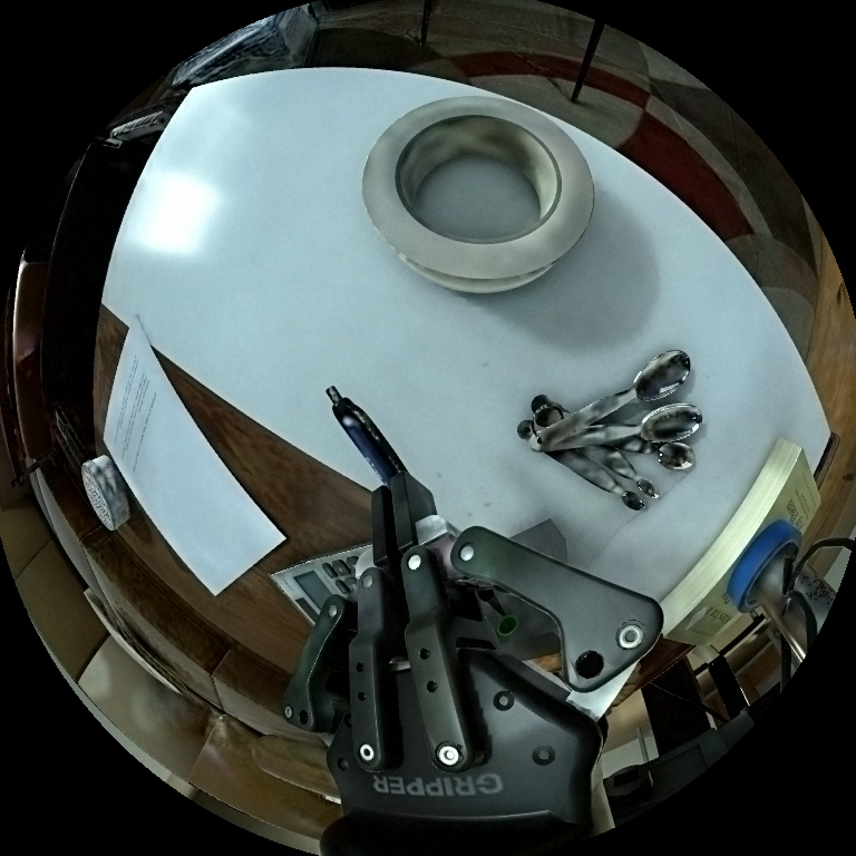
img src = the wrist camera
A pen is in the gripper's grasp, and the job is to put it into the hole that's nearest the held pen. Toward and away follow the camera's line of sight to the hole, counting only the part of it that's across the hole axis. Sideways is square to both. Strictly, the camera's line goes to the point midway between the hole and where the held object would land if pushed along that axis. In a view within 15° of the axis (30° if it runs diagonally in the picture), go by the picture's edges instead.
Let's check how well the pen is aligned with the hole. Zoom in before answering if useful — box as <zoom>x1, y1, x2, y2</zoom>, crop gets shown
<zoom>460, 570, 580, 690</zoom>
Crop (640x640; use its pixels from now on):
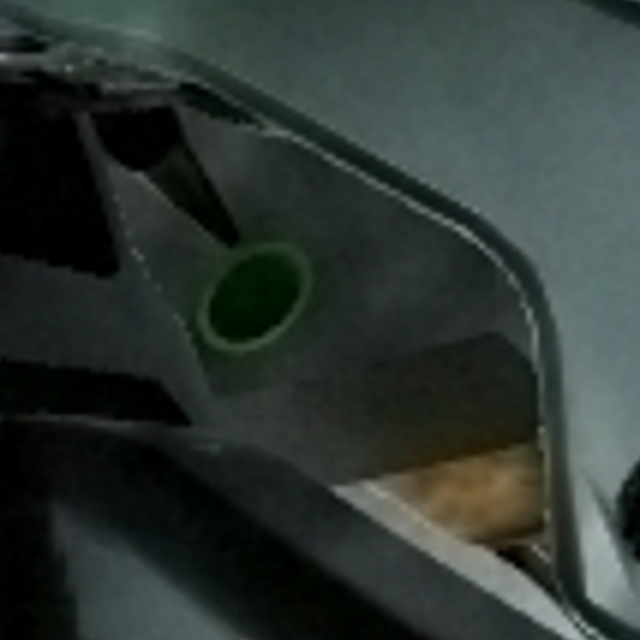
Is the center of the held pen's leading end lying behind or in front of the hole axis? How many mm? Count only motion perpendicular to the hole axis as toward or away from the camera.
7.5 mm behind
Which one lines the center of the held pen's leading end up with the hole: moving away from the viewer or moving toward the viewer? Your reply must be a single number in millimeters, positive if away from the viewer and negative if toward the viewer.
-7.5
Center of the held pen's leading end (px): [235, 243]
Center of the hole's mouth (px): [254, 296]
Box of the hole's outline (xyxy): [208, 251, 302, 342]
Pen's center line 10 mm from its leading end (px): [185, 186]
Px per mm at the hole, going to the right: 10.4
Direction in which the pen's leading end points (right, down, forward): [0.58, 0.81, 0.05]
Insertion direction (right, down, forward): [0.64, 0.75, 0.13]
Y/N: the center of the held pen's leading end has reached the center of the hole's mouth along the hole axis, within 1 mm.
Yes
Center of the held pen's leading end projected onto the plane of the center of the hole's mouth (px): [235, 244]
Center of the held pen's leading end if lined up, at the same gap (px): [254, 296]
